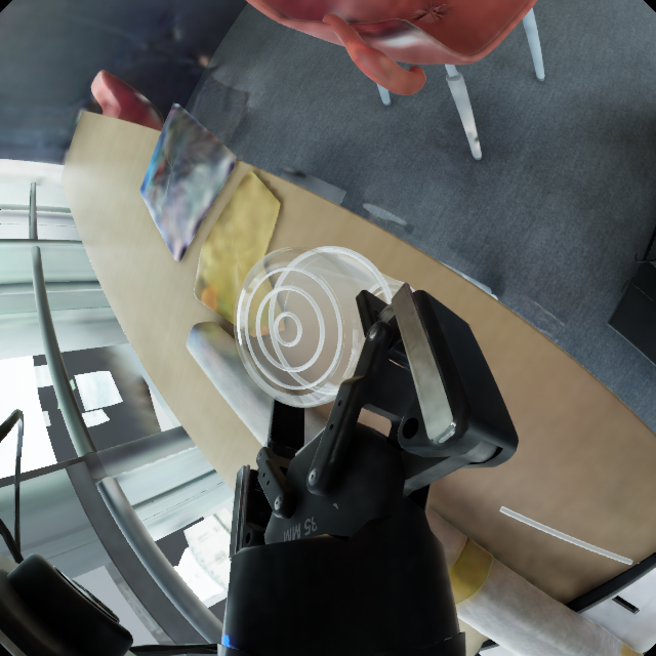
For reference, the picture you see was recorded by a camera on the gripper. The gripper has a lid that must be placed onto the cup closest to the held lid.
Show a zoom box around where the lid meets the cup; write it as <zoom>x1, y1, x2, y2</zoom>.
<zoom>190, 210, 450, 470</zoom>
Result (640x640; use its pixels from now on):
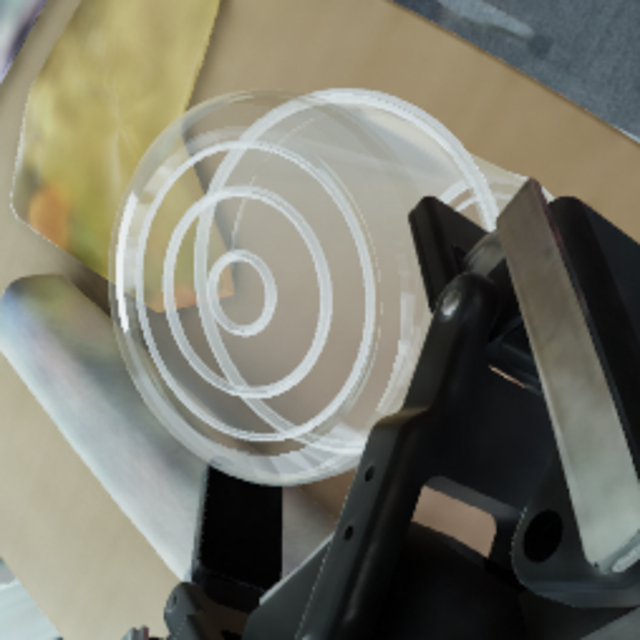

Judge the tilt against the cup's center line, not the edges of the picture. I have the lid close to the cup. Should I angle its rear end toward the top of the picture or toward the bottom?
Top

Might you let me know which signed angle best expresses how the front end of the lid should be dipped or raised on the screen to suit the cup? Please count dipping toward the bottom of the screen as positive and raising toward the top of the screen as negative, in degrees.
+2°

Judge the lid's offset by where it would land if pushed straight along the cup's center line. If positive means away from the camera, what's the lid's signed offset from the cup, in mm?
+11.0 mm

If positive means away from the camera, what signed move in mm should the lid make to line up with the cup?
-11.0 mm

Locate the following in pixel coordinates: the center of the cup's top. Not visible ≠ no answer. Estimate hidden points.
x=328, y=273

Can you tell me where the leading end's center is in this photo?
x=261, y=289

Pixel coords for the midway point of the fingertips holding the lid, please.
x=334, y=333

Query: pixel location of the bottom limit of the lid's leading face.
x=290, y=480

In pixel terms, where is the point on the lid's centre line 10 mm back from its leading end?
x=235, y=293

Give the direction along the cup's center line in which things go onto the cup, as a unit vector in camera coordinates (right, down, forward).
[0.53, -0.08, 0.84]

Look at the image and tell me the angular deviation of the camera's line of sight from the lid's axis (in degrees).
38°

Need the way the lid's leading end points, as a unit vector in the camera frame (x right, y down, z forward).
[0.53, -0.11, 0.84]

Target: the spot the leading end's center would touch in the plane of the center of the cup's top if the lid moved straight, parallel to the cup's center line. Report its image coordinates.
x=294, y=285

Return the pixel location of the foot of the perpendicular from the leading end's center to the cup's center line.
x=297, y=277

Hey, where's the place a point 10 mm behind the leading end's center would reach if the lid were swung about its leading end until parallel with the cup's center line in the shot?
x=235, y=292
